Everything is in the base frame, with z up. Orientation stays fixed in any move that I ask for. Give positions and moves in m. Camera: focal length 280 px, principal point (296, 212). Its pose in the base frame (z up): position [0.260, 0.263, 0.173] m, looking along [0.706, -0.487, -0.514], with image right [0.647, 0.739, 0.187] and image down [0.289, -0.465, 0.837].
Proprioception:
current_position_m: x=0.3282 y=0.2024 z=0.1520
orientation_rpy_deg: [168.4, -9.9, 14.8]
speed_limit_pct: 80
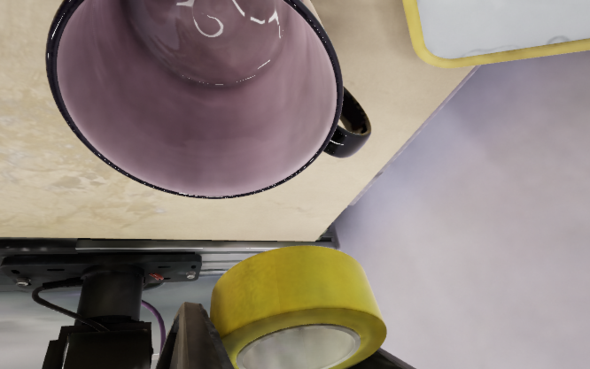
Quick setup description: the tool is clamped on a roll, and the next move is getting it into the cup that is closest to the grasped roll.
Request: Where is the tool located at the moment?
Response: x=0.3282 y=0.2024 z=0.1520
